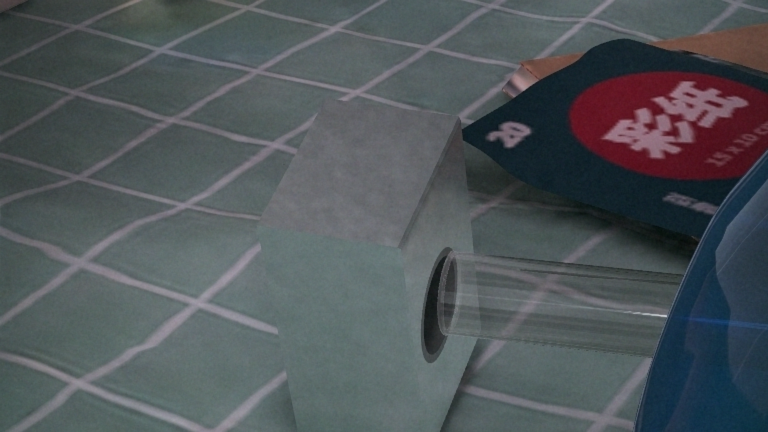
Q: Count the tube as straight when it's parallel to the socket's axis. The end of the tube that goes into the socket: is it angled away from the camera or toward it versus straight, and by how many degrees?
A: Toward the camera, 2°

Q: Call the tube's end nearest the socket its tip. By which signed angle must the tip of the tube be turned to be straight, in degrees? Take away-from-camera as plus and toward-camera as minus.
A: +2°

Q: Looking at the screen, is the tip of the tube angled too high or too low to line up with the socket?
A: Too low

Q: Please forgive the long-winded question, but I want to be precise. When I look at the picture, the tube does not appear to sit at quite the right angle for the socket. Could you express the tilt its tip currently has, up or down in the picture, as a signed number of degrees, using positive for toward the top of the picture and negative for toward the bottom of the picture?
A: -3°

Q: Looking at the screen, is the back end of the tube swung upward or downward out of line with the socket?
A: upward

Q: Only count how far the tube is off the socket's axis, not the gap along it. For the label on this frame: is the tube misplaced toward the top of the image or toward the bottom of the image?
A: Top
